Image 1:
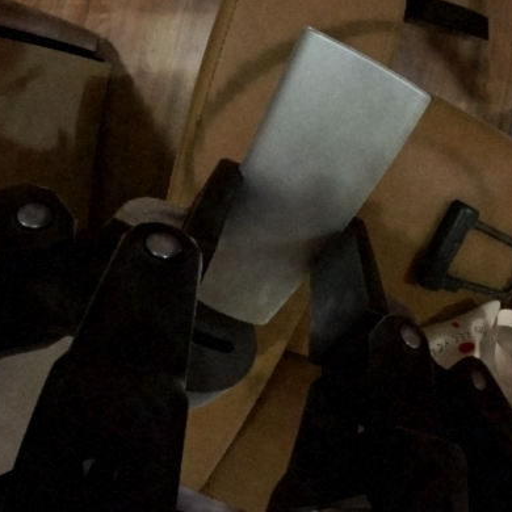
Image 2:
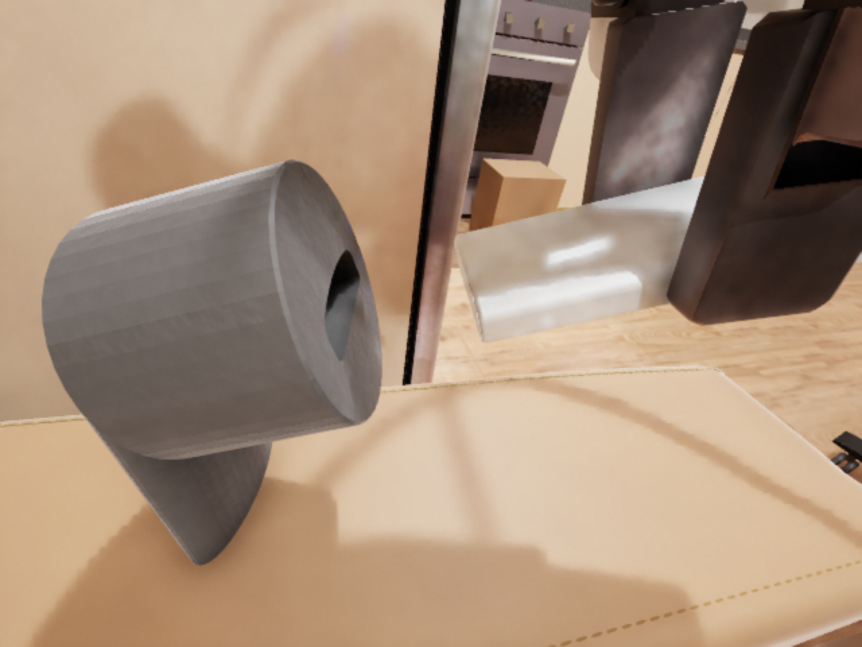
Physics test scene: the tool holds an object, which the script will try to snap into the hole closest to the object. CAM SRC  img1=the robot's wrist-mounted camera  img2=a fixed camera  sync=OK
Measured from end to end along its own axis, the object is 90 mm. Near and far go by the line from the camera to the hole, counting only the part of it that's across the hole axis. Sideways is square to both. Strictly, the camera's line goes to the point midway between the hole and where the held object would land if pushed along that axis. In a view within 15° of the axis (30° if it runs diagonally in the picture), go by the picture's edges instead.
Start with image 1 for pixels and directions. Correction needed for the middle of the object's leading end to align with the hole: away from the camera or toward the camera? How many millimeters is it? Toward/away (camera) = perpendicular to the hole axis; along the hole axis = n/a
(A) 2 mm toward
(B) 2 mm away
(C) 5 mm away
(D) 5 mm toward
A

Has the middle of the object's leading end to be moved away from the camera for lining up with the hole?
no

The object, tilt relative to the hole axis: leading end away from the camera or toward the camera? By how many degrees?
toward, 1 degree
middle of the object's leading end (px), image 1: (227, 304)
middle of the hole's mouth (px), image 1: (199, 332)
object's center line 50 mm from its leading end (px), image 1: (291, 201)
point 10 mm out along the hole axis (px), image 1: (207, 322)
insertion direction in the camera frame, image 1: [-0.38, 0.73, 0.58]
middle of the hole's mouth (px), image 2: (343, 294)
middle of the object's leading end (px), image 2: (464, 278)
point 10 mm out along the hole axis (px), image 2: (389, 283)
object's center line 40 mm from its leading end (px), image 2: (669, 231)
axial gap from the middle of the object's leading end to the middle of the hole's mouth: 25 mm
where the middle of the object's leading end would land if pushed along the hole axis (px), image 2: (344, 305)
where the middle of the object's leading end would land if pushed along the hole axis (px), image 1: (206, 332)
